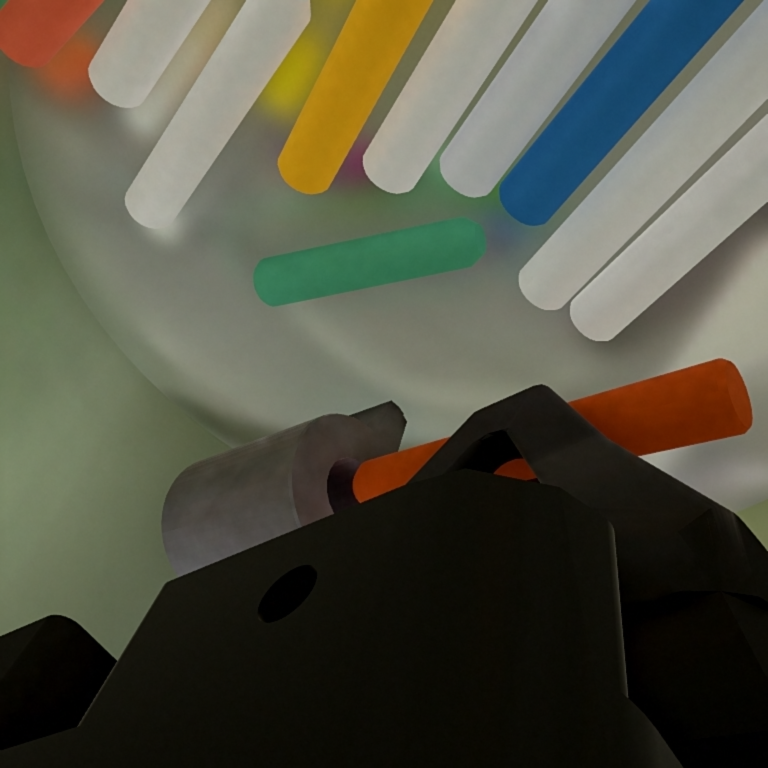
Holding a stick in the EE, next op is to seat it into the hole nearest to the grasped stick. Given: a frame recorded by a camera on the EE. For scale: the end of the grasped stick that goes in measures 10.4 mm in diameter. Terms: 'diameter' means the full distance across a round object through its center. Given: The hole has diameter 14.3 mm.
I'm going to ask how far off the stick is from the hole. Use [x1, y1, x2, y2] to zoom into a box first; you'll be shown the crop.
[320, 400, 460, 540]
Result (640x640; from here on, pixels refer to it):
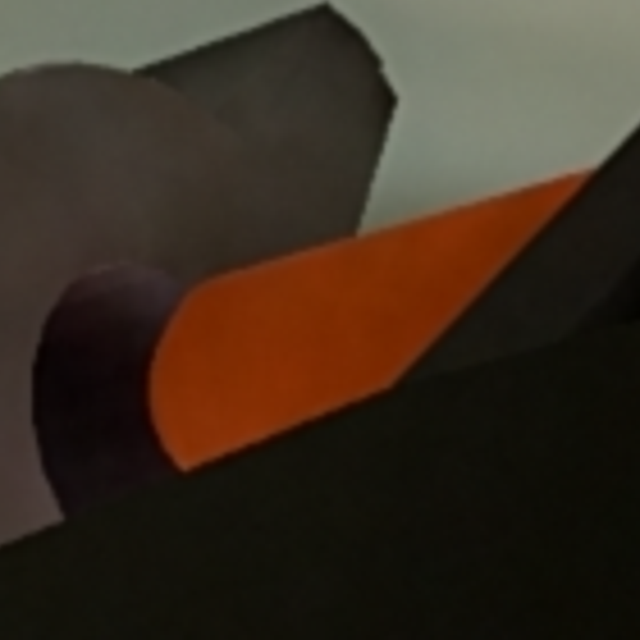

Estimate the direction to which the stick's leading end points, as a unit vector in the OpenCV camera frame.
[-0.74, 0.27, 0.61]

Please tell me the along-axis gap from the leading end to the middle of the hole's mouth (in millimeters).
1.3

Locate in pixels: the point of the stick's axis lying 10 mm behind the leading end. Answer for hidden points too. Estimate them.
[377, 359]

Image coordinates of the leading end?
[203, 403]

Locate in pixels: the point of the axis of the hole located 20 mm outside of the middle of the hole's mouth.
[515, 326]

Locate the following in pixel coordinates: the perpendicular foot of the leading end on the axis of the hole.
[172, 419]

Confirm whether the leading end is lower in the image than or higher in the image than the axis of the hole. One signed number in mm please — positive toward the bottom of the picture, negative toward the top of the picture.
-0.3

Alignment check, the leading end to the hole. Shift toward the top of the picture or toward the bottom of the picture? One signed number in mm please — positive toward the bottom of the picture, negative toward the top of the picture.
0.3

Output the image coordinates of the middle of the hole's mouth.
[149, 425]

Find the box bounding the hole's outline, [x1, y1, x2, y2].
[31, 263, 260, 590]

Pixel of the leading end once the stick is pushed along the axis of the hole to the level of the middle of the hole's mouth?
[180, 409]

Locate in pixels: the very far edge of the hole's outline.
[253, 397]

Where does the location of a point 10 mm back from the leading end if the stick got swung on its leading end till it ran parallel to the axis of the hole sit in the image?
[379, 355]

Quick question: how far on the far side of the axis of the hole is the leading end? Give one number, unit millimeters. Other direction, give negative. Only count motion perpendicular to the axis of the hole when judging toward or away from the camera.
2.2
